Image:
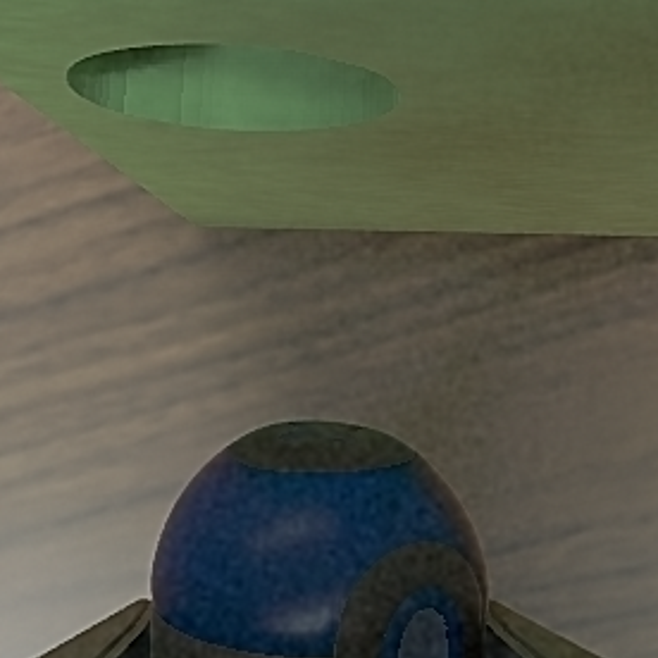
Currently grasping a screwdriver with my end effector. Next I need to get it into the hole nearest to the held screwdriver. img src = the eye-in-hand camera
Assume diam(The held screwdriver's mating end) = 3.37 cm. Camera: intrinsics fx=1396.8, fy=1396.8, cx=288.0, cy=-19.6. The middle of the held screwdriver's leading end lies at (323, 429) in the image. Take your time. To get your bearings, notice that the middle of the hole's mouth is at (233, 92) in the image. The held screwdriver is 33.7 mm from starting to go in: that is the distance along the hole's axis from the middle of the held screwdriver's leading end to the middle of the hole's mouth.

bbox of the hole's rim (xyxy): [66, 44, 399, 130]
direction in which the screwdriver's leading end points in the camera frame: [0.03, -1.00, 0.09]
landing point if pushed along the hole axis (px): (335, 105)
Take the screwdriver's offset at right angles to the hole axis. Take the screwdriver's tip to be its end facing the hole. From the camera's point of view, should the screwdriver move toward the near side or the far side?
Toward the near side.
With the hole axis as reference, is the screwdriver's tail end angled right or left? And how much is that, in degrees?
right, 1°
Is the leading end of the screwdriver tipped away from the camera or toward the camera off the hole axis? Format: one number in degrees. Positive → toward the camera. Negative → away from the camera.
14
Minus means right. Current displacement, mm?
-11.1 mm
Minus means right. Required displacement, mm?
11.1 mm
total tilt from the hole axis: 14°
